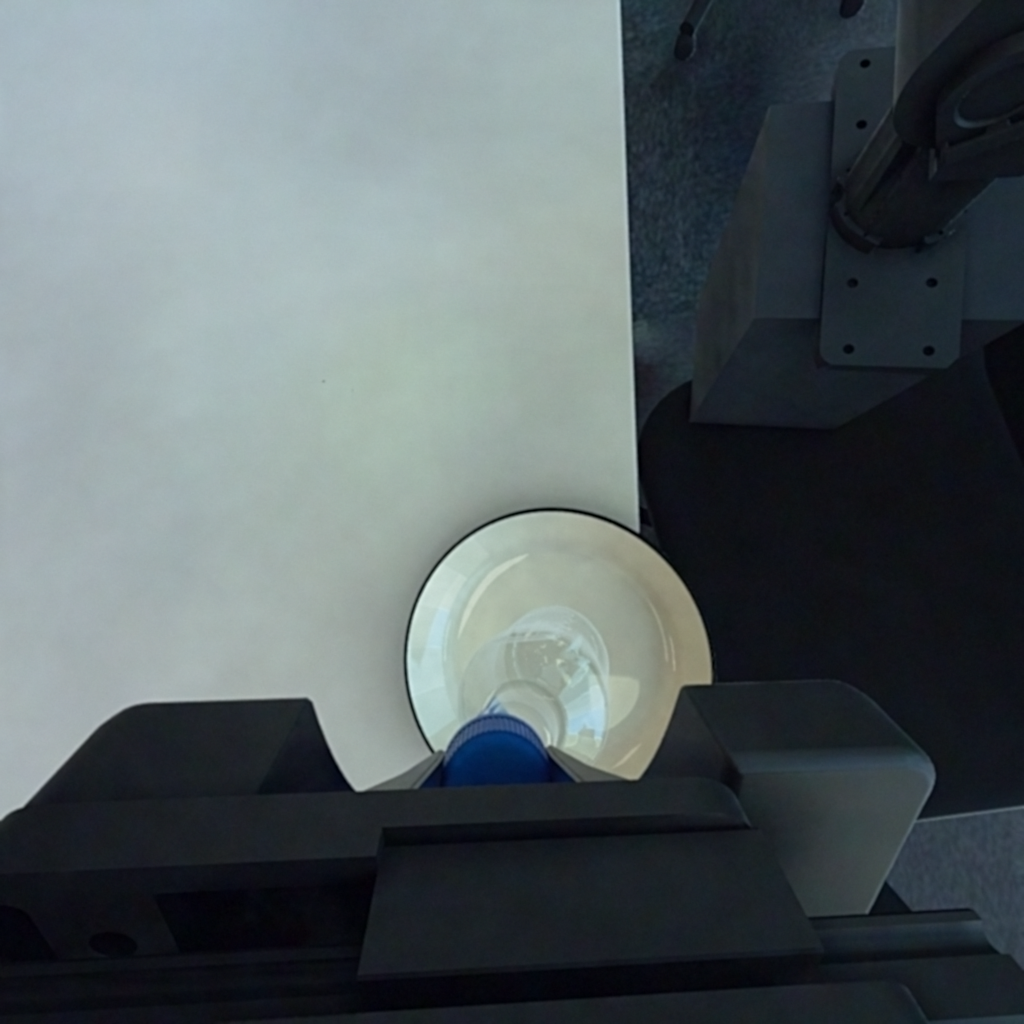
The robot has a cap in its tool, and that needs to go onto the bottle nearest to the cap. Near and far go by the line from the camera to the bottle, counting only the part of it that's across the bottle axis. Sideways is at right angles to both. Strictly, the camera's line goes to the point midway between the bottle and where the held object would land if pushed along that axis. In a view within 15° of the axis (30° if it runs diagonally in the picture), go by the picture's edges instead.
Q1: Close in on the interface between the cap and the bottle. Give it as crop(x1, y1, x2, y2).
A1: crop(420, 670, 600, 850)
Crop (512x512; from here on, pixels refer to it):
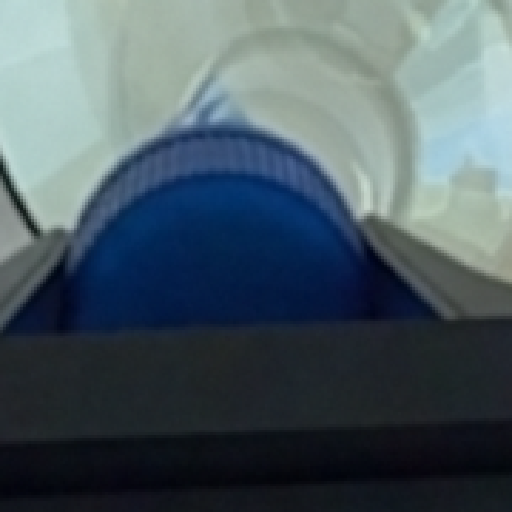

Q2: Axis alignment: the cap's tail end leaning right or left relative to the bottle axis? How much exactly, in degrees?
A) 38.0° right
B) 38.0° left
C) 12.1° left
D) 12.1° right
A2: D

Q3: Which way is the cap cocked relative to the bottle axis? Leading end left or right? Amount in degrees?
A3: 12.1° left

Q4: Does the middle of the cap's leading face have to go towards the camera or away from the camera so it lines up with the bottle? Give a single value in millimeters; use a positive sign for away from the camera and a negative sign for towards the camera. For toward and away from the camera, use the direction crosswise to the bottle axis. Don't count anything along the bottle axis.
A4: -3

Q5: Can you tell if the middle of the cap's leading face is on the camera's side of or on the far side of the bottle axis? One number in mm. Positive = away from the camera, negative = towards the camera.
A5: 3

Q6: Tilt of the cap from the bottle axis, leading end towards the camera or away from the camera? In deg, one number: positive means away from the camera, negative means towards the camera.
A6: 7.6

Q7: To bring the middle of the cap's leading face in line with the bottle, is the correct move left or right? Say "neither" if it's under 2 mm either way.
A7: neither

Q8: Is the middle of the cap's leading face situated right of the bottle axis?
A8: no

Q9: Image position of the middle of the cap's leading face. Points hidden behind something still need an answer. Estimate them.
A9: (215, 276)

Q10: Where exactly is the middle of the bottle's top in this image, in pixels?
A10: (265, 207)

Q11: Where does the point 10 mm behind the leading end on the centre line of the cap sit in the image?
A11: (217, 319)

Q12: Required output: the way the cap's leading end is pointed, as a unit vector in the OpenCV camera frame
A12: [-0.05, 0.12, 0.99]

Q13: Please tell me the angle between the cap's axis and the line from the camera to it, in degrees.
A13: 22.0

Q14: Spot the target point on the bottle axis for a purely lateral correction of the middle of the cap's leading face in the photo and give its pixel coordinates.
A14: (240, 258)

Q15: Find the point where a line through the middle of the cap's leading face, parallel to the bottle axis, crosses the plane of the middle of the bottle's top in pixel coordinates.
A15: (243, 223)
